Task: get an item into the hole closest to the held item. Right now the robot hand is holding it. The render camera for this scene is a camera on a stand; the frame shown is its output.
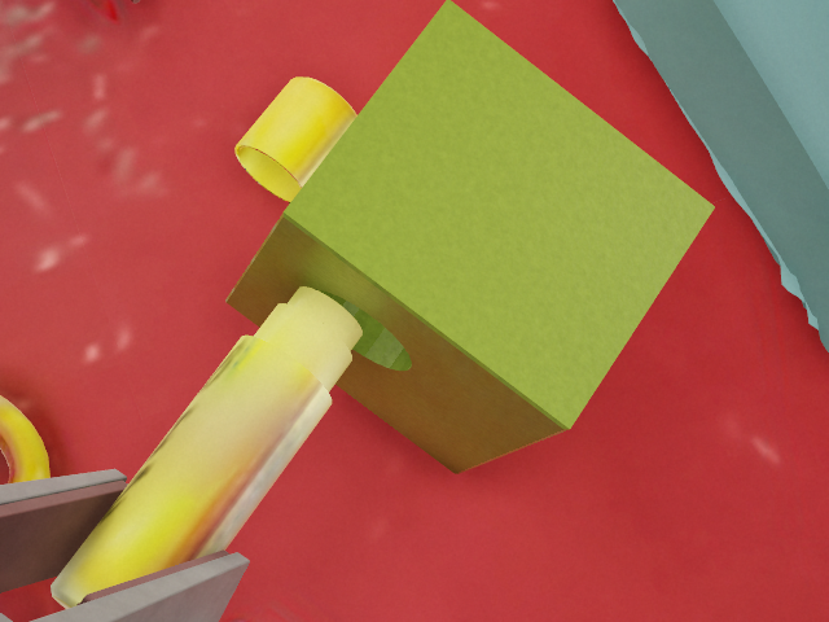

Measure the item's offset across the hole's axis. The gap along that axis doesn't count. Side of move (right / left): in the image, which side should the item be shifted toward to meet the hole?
Right
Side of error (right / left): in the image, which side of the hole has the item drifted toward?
Left
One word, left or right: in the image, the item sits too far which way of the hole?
left
